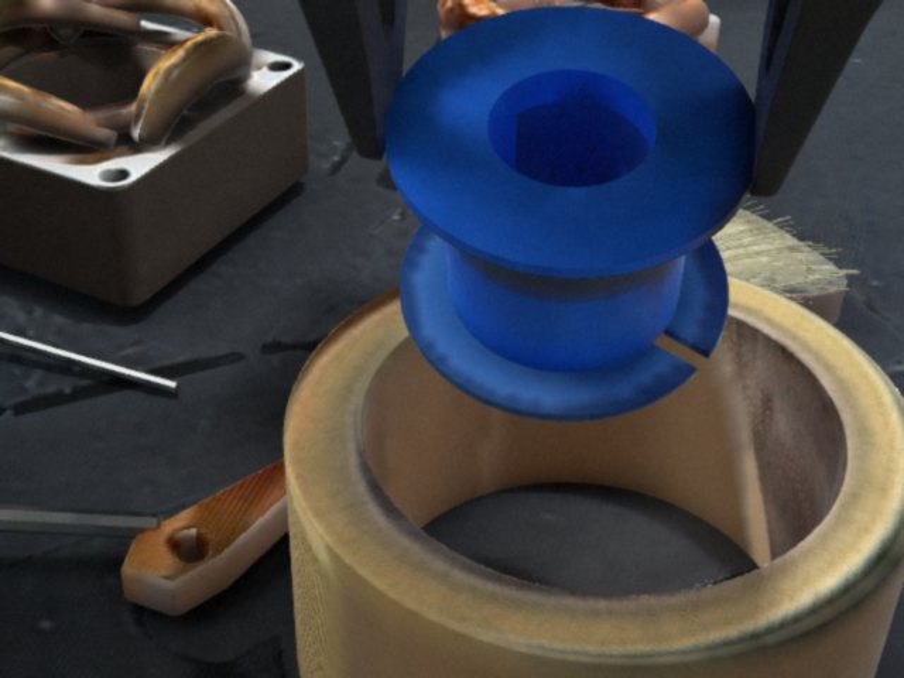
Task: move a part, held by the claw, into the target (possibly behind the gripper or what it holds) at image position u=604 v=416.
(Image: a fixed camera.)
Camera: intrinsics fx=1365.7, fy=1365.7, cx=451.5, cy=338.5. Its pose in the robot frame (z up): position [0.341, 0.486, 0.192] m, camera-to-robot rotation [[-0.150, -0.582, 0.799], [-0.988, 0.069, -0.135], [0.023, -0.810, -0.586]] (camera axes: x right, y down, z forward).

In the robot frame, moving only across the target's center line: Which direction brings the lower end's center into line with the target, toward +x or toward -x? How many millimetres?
-x, 1.8 mm
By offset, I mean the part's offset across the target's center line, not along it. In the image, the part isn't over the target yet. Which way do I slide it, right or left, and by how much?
Right, 8.5 mm
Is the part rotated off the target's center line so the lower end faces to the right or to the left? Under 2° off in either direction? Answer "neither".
neither
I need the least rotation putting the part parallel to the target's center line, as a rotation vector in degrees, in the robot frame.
[5, 16, 0]
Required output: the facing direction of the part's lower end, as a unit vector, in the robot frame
[0.27, -0.09, -0.96]
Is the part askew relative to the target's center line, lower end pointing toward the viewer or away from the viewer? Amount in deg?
Away, 16.7°
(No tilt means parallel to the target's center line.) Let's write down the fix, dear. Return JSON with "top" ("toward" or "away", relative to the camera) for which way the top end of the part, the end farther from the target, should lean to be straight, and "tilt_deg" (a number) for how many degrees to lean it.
{"top": "away", "tilt_deg": 16.7}
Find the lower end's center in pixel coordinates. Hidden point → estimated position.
(563, 288)
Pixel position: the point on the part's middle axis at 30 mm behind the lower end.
(571, 147)
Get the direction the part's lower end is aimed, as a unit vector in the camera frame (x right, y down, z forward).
[0.03, 0.61, 0.79]
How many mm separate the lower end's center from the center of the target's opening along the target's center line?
24.8 mm
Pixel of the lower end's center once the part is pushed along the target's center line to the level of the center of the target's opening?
(552, 413)
